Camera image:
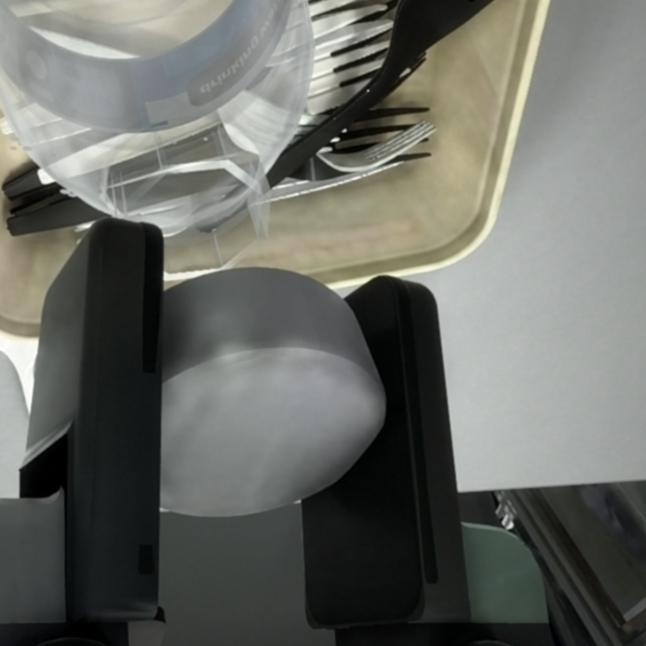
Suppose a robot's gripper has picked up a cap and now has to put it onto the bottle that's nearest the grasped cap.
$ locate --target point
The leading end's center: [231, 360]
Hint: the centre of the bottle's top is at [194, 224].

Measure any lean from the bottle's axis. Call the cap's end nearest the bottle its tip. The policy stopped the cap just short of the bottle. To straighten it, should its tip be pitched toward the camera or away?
Its tip should be pitched toward the camera.

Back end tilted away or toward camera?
toward

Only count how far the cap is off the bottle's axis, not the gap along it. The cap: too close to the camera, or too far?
Too close
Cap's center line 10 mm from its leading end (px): [249, 429]
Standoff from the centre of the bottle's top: 33.9 mm
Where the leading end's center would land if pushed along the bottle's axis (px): [184, 172]
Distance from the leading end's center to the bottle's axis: 10.0 mm
